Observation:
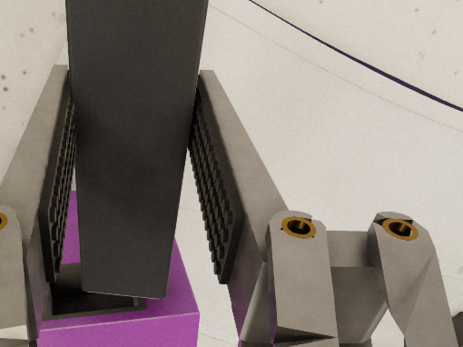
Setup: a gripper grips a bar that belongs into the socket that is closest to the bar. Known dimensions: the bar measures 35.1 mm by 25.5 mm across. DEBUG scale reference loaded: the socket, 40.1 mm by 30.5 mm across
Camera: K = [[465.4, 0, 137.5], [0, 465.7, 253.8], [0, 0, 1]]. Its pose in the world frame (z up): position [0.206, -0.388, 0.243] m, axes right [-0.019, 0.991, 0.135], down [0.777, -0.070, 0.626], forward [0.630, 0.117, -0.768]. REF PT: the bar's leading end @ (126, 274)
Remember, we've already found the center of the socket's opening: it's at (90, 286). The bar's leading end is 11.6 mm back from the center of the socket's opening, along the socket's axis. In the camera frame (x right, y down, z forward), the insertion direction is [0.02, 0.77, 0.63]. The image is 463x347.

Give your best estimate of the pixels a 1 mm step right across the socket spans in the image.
2.2

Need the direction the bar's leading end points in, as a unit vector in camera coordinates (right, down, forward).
[-0.05, 0.70, 0.71]

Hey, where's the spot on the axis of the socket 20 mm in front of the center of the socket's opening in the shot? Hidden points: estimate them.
(86, 252)

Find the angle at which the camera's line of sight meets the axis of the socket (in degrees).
47

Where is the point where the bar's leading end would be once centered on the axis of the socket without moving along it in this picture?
(88, 267)

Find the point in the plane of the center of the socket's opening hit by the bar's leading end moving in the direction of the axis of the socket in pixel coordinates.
(127, 293)

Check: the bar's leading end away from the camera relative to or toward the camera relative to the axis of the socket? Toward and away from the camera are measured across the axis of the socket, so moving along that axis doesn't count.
toward

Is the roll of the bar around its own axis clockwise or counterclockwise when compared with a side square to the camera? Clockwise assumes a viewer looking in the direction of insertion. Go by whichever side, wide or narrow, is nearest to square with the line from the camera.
clockwise

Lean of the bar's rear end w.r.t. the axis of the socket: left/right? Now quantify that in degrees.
3° right

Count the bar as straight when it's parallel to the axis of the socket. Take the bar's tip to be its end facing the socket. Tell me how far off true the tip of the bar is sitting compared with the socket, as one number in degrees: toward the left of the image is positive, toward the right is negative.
3°

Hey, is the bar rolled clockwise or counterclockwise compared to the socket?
clockwise

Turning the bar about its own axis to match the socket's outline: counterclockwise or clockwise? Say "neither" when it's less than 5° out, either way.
counterclockwise

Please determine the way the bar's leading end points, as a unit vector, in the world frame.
[0.99, -0.01, -0.12]

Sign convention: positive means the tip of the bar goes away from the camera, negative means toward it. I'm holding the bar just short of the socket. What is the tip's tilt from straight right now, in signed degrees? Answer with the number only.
7

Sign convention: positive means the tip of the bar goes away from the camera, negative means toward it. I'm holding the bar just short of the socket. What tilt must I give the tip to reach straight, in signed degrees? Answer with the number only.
-7

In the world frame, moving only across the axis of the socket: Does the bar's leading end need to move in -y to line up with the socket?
yes

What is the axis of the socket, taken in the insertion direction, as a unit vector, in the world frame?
[1.00, 0.04, 0.00]

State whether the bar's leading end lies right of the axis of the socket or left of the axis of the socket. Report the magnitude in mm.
16.3 mm right

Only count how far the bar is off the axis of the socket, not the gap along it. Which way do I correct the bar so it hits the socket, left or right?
left

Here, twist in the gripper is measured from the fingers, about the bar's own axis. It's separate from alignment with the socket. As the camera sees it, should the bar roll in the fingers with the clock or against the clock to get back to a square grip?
against the clock

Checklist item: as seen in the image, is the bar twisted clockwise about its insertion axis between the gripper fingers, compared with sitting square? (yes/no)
Yes
